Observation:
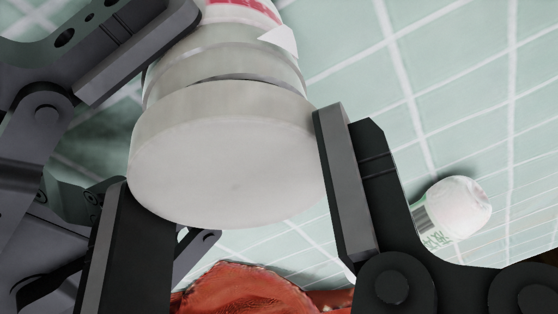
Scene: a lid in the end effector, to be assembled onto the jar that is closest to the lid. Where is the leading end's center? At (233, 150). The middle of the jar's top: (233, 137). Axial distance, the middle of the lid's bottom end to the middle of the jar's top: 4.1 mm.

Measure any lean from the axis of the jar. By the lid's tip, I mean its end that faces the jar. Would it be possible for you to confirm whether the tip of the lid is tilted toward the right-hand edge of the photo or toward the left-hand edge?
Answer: It is tilted toward the right-hand edge.

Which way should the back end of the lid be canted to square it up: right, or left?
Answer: It should be canted right.
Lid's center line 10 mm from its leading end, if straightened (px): (239, 180)
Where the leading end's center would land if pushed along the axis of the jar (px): (231, 139)

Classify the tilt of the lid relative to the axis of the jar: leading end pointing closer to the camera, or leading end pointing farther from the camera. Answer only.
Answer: Closer

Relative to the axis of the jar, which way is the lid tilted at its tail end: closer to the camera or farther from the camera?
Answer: Farther
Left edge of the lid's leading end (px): (136, 159)
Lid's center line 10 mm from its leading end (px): (235, 181)
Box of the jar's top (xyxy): [147, 73, 312, 184]

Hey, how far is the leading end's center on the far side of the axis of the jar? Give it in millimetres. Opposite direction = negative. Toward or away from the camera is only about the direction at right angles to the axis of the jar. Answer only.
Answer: 0.6
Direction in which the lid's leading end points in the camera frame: [-0.10, -0.81, 0.58]
